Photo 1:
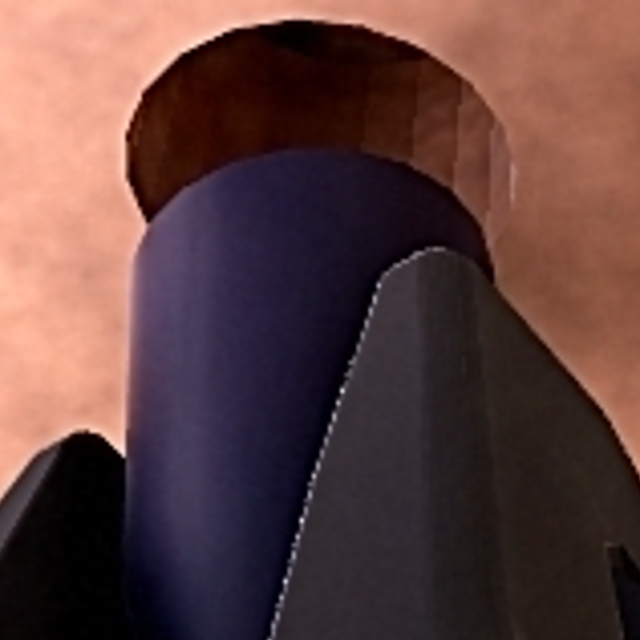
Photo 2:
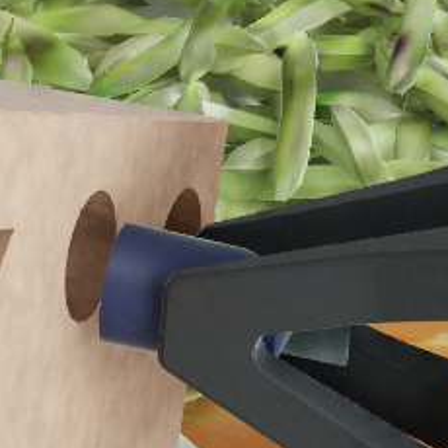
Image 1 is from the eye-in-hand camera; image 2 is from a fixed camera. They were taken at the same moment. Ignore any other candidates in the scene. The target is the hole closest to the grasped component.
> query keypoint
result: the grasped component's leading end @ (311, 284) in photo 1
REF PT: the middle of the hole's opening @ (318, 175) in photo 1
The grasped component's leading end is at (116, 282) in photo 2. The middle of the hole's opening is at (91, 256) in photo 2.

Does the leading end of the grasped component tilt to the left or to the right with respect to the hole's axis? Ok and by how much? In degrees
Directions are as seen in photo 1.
8° left

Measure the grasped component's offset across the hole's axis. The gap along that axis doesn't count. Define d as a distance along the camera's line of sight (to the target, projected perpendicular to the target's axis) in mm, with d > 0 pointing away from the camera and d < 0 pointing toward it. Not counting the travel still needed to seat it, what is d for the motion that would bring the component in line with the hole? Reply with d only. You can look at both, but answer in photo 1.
-3.1

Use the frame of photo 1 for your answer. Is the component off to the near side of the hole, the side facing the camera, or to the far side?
far
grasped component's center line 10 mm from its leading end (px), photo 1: (320, 438)
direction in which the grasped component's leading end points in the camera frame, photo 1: [-0.06, -0.59, 0.81]
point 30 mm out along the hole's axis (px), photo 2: (280, 292)
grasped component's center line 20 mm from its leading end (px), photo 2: (246, 310)
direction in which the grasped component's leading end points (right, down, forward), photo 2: [-0.98, -0.21, 0.06]
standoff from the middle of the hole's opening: 4.8 mm
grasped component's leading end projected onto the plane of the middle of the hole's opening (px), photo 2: (86, 276)
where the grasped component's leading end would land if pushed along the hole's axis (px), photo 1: (321, 219)

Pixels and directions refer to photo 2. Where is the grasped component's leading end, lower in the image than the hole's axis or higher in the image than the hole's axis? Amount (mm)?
3.1 mm lower

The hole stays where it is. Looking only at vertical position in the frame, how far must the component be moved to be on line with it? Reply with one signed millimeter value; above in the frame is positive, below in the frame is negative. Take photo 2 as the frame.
+3.1 mm

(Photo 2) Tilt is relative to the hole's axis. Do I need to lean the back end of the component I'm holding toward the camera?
Yes.
